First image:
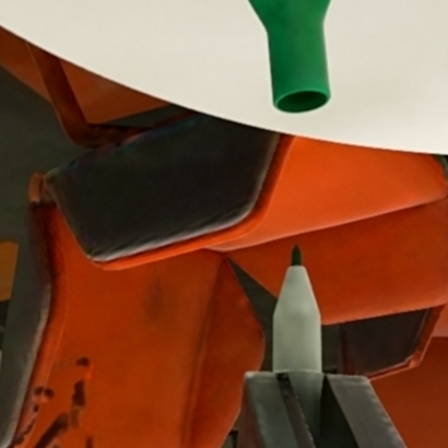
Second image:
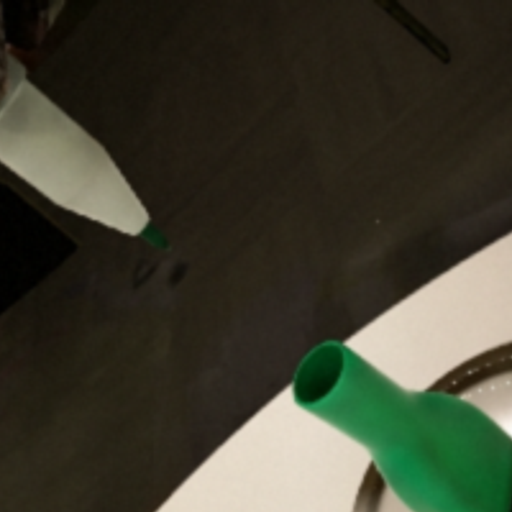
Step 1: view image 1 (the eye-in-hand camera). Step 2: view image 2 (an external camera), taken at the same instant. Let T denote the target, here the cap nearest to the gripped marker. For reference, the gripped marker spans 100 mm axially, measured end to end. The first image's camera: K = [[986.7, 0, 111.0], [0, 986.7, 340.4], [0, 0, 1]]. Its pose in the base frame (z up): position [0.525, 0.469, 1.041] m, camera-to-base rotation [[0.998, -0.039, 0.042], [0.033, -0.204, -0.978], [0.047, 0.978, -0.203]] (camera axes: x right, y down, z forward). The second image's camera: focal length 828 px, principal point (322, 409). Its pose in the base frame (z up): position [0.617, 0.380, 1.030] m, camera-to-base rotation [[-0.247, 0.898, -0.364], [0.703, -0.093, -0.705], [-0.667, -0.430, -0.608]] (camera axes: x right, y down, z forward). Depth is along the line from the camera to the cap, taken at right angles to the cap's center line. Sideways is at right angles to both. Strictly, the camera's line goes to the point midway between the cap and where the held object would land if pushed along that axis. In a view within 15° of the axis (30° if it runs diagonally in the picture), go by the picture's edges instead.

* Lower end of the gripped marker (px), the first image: (296, 241)
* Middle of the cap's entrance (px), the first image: (301, 101)
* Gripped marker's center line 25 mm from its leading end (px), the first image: (297, 376)
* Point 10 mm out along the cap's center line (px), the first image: (306, 151)
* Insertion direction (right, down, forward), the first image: [-0.05, -0.98, 0.20]
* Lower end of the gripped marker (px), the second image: (172, 251)
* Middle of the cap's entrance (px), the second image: (318, 373)
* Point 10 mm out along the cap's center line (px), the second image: (268, 339)
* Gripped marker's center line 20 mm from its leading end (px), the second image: (35, 138)
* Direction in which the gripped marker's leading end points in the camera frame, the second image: [0.64, 0.50, 0.58]
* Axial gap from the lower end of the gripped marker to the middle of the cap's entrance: 27 mm
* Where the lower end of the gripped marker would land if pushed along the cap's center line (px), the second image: (319, 354)
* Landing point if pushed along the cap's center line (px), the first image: (284, 104)

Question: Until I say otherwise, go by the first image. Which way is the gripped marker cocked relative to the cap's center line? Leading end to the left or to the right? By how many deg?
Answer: Right, 4°

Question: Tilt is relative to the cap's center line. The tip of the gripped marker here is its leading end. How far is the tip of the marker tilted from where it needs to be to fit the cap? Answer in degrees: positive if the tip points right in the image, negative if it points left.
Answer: +4°

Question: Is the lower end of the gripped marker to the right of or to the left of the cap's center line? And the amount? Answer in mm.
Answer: Left, 3 mm

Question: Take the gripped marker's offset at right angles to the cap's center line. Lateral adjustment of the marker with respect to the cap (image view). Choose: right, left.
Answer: Right

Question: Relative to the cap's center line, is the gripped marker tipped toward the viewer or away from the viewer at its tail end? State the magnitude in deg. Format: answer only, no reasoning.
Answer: Toward, 1°

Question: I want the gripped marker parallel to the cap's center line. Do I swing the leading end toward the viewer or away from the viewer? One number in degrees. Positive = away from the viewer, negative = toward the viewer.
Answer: -1

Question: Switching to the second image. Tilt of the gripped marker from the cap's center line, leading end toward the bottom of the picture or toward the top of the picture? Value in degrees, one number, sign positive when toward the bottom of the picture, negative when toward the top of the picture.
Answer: 4

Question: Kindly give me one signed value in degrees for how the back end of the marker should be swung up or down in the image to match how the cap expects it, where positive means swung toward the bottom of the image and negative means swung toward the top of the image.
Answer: +4°
